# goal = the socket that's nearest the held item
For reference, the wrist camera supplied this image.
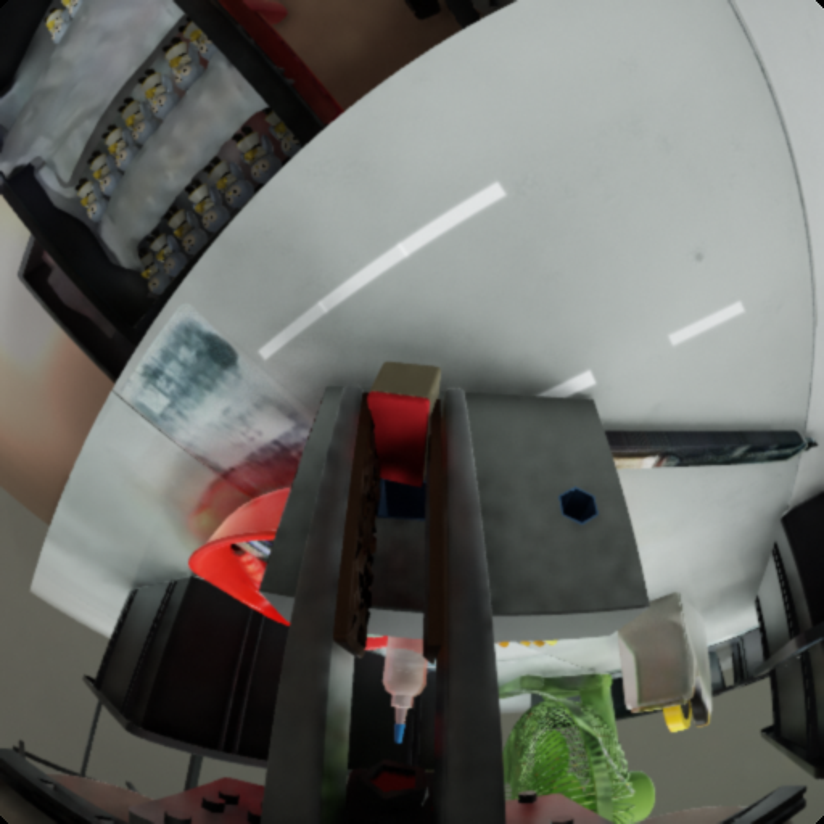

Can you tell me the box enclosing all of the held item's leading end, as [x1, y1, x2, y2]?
[378, 447, 431, 489]
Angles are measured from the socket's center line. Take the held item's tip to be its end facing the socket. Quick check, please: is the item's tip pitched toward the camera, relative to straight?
No
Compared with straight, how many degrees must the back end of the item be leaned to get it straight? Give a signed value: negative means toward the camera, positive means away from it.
+9.2°
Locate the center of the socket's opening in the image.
(406, 499)
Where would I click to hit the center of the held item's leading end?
(405, 468)
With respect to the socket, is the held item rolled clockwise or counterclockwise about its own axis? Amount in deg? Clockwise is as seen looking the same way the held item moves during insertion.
clockwise, 12.1°
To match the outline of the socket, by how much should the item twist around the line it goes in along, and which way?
Anticlockwise, 12.1°.
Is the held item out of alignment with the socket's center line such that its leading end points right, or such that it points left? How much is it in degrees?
0.0°
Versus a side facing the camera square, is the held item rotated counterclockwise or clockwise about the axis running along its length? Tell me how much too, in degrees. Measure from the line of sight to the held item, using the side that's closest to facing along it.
clockwise, 19.3°
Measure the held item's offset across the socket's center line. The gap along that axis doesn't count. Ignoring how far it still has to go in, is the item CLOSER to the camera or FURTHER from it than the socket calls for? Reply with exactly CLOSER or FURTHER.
FURTHER
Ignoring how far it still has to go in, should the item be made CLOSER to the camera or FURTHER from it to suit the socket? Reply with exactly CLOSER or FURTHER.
CLOSER
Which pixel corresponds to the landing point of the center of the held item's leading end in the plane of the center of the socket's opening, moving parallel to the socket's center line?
(406, 488)
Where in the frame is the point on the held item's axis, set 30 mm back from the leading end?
(402, 391)
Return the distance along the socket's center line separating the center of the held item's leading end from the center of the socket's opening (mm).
9.1 mm
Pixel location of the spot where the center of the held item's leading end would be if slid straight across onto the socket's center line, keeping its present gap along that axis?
(405, 478)
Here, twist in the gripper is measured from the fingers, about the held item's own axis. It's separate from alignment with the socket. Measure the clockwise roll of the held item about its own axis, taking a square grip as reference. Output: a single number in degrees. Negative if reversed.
+15.2
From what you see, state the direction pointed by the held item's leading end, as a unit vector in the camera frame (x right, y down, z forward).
[0.01, 0.61, 0.80]
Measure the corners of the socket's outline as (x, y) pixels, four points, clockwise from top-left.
(383, 480), (432, 483), (430, 519), (377, 515)
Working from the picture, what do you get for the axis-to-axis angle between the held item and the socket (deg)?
9.2°
